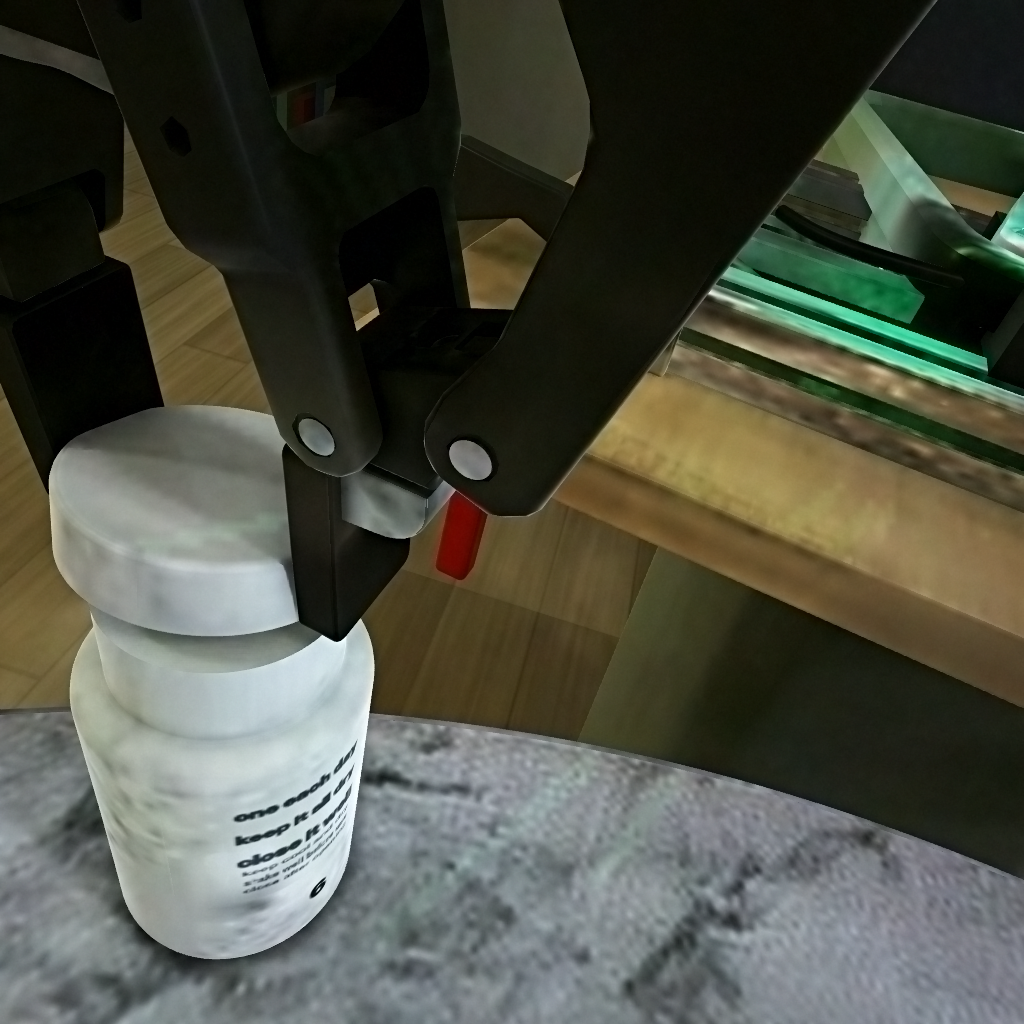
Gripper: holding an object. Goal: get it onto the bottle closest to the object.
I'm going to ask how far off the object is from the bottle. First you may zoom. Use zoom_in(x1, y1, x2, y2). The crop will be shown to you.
zoom_in(40, 280, 520, 760)
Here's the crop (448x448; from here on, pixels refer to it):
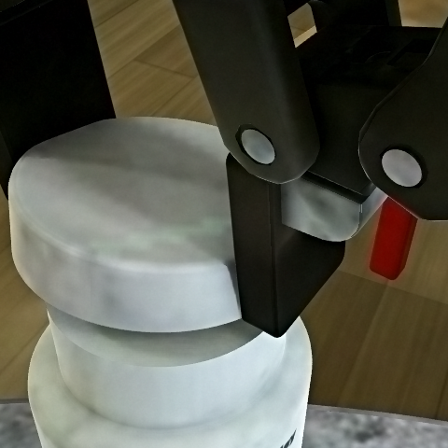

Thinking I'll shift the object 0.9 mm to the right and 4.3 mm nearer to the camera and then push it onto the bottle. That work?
No. Tilt the object's tail end 5.5 deg to the left and 5.3 deg nearer to the camera, pivoting on its lower end. Then make that move, and guide it straight on.

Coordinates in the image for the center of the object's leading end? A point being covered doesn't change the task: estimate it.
[166, 241]

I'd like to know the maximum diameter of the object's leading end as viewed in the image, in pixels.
286 px

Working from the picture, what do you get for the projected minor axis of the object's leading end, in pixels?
163 px

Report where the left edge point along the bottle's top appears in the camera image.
[42, 284]

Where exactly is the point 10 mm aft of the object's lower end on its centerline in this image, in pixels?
[169, 195]

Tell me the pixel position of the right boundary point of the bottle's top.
[290, 265]

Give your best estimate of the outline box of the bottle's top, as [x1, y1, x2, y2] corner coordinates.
[44, 202, 289, 366]

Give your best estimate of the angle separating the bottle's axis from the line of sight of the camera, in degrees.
44.9 deg

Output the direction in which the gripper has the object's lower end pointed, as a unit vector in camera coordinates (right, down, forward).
[-0.26, 0.82, 0.52]

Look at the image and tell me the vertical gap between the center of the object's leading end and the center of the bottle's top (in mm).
4.0 mm

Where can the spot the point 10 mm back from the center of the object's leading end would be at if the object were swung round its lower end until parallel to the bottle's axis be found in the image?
[163, 198]

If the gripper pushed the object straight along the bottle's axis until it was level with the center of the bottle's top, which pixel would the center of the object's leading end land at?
[167, 258]
